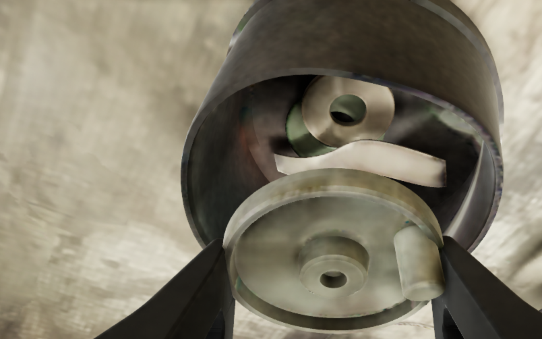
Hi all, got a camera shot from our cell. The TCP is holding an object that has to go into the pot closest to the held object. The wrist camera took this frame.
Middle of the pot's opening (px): [334, 214]
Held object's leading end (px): [332, 249]
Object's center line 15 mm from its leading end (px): [331, 309]
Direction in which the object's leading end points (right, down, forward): [0.01, -0.70, 0.72]
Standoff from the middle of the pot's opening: 14 mm
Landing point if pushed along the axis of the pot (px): [332, 204]
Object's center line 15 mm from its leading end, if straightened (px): [333, 307]
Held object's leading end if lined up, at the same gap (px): [334, 259]

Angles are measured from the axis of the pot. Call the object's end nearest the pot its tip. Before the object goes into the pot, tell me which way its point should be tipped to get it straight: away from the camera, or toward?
Away

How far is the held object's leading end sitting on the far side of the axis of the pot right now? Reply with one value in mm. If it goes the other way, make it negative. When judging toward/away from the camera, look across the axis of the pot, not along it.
-3

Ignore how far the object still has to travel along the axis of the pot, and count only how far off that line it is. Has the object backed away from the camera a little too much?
No

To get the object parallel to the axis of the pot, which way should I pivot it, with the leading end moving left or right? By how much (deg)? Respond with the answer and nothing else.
Left, 1°
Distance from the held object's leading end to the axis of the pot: 3 mm
